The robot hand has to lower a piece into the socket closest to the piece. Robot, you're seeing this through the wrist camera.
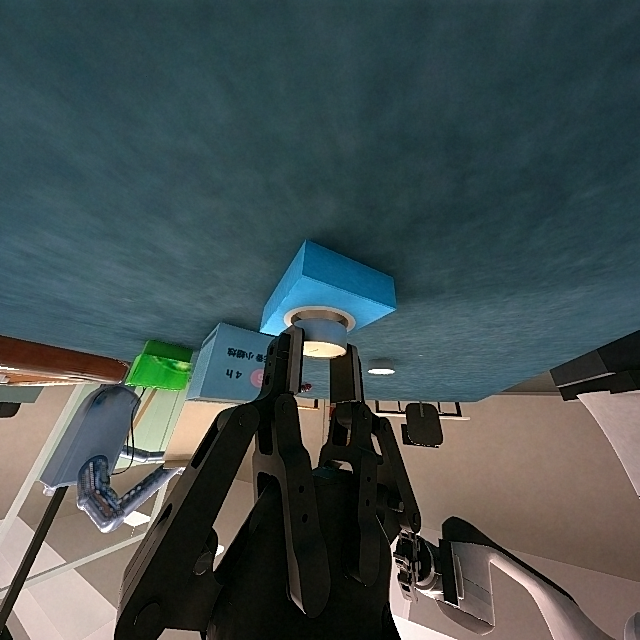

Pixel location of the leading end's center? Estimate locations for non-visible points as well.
(319, 329)
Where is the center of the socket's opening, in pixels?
(319, 323)
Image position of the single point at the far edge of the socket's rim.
(318, 333)
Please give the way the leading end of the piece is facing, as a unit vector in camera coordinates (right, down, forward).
[0.06, -0.90, 0.42]
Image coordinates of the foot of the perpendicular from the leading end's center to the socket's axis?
(319, 328)
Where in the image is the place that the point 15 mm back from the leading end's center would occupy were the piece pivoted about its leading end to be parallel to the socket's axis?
(317, 351)
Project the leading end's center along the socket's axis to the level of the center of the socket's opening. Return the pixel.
(319, 324)
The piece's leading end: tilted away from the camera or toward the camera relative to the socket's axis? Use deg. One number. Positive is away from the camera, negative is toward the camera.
0
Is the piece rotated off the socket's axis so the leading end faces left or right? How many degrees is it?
0°
